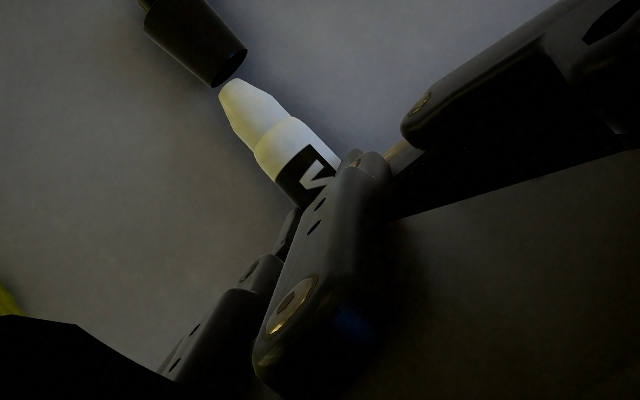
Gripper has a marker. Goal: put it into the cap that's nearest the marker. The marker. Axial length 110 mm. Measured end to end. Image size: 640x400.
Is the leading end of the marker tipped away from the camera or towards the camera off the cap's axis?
away

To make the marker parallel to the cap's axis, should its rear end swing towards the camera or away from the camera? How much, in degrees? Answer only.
away, 9.8°

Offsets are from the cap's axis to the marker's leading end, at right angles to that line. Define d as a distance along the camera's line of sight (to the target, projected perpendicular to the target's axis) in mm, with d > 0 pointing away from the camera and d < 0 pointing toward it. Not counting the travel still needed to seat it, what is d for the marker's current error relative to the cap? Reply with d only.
-2

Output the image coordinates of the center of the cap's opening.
(228, 67)

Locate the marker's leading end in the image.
(229, 88)

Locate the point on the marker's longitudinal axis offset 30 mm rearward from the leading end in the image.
(301, 165)

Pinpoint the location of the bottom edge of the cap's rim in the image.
(210, 86)

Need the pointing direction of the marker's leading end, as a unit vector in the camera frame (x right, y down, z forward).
[-0.68, -0.73, 0.12]

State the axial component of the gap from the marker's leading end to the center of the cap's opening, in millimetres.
5 mm

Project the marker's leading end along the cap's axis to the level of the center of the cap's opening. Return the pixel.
(217, 76)

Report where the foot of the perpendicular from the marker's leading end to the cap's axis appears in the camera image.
(240, 79)
